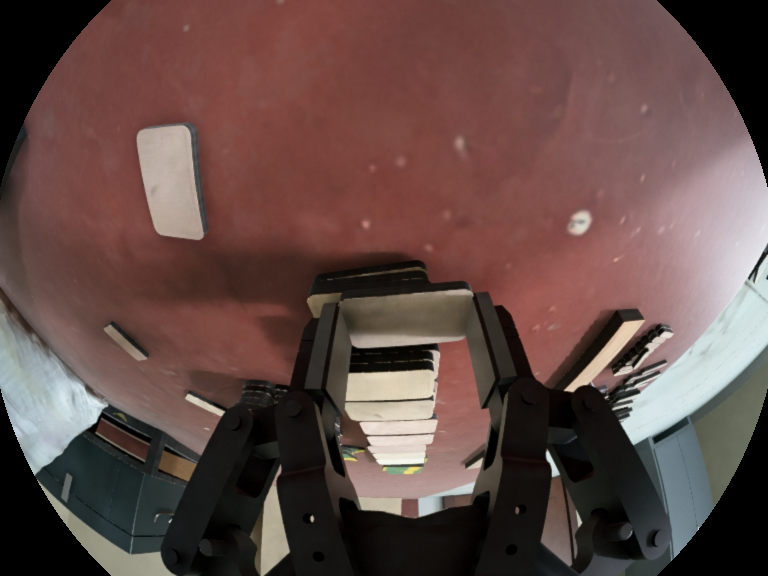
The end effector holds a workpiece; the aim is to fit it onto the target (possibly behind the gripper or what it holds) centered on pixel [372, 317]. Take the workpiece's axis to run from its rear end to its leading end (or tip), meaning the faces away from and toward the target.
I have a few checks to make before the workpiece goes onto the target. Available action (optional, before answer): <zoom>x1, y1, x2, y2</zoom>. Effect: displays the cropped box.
<zoom>200, 150, 540, 490</zoom>
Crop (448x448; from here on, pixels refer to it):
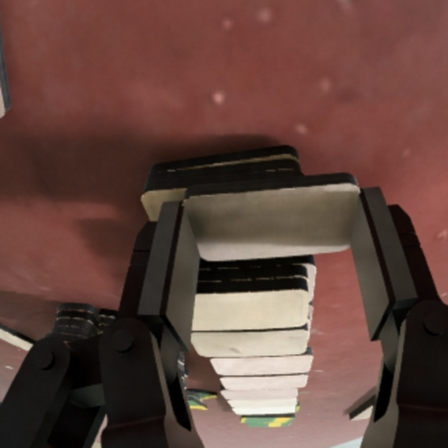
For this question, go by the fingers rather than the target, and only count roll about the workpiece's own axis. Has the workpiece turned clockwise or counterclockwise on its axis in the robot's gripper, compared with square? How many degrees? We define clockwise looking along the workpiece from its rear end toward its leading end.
1 degree counterclockwise
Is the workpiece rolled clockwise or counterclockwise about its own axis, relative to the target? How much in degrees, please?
0 degrees
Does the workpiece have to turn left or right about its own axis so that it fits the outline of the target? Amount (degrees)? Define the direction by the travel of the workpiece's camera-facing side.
0 degrees
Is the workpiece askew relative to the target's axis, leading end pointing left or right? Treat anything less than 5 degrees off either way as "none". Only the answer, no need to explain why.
none
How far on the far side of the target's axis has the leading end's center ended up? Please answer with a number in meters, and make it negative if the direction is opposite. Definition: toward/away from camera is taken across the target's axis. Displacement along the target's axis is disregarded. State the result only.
-0.0032
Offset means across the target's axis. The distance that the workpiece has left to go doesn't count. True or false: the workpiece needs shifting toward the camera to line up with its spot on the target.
False
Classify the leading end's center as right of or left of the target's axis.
Right
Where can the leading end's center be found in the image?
[272, 214]
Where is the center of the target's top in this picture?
[227, 220]
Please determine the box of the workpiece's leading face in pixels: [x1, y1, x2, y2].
[181, 170, 357, 249]
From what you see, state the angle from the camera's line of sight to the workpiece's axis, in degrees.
47
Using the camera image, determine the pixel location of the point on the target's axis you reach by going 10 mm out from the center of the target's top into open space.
[226, 247]
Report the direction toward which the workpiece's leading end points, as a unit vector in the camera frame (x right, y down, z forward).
[0.02, -0.66, 0.75]
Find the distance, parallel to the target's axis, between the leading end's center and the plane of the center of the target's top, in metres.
0.0005 m
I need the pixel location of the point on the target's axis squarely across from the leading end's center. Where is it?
[227, 222]
